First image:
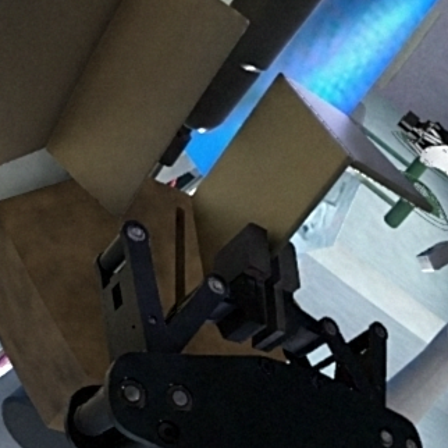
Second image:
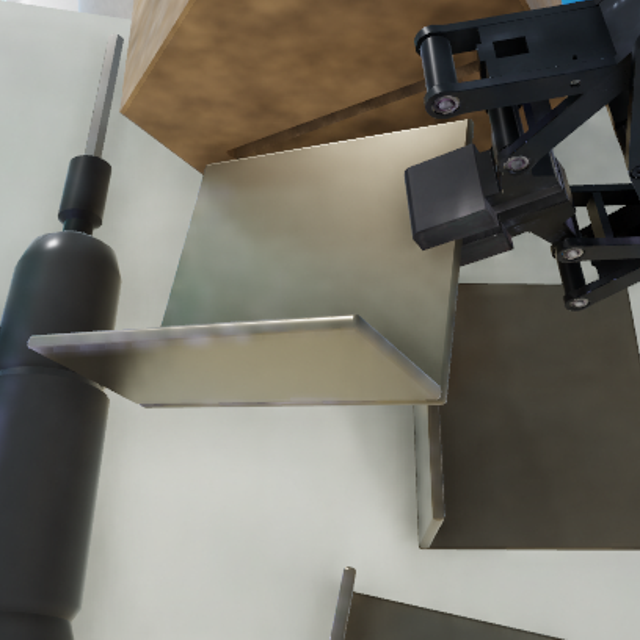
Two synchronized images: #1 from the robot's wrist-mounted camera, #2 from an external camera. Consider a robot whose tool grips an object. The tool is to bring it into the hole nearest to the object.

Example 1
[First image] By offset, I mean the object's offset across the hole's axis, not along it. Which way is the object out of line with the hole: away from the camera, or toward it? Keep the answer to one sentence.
It is out of line away from the camera.

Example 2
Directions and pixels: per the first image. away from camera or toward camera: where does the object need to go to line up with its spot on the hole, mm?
toward camera, 6.6 mm

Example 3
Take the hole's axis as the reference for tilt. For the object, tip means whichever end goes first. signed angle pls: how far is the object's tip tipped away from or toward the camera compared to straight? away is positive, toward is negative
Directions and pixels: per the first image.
-11°

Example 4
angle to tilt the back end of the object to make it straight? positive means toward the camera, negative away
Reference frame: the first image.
+11°

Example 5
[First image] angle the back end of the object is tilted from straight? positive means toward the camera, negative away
-11°
